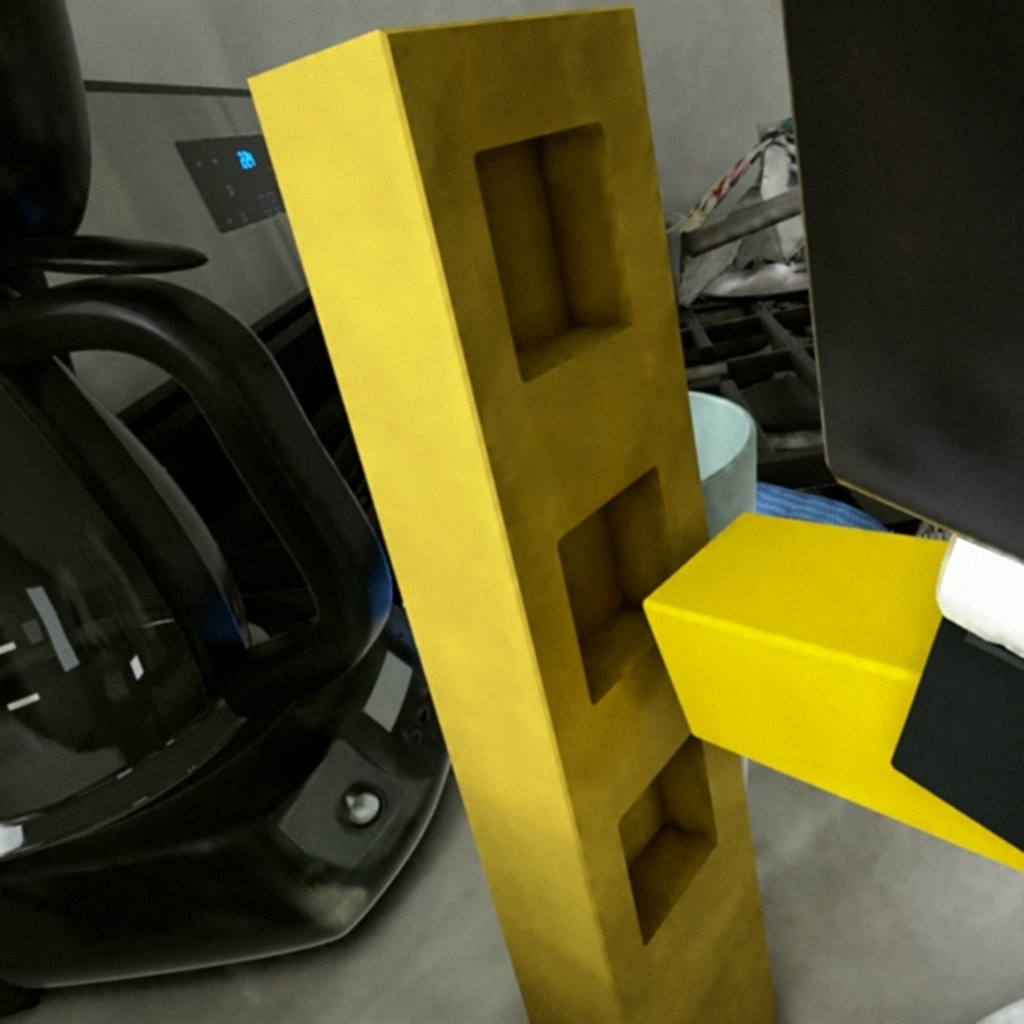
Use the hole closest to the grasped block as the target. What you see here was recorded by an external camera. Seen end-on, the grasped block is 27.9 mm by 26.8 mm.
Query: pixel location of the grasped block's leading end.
(717, 622)

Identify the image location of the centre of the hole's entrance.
(625, 582)

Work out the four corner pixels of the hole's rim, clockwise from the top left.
(555, 540), (657, 463), (681, 616), (592, 708)

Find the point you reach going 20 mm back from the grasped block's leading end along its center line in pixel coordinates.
(822, 651)

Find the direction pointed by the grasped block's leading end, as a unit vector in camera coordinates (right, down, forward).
[-0.59, -0.11, 0.80]

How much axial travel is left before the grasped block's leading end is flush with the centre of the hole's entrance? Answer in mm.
9.5 mm

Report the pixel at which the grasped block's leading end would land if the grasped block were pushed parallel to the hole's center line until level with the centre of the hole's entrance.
(667, 612)

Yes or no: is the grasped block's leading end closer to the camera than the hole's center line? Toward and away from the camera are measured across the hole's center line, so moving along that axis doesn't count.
No

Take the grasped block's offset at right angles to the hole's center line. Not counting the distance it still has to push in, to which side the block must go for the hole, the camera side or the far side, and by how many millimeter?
To the camera side, 14.7 mm.

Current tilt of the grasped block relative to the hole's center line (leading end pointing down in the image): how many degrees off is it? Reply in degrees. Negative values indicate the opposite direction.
-3.2

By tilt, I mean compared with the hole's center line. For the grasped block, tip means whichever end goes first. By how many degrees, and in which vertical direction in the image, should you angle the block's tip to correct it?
3.2° down

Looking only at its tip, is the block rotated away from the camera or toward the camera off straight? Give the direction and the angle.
Away from the camera, 12.3°

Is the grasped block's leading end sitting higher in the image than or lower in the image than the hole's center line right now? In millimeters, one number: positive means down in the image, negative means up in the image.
3.6

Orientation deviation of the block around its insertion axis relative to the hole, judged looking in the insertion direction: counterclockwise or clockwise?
counterclockwise

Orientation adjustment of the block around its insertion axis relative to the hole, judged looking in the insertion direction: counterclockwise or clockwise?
clockwise

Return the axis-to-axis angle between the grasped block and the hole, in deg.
12.7
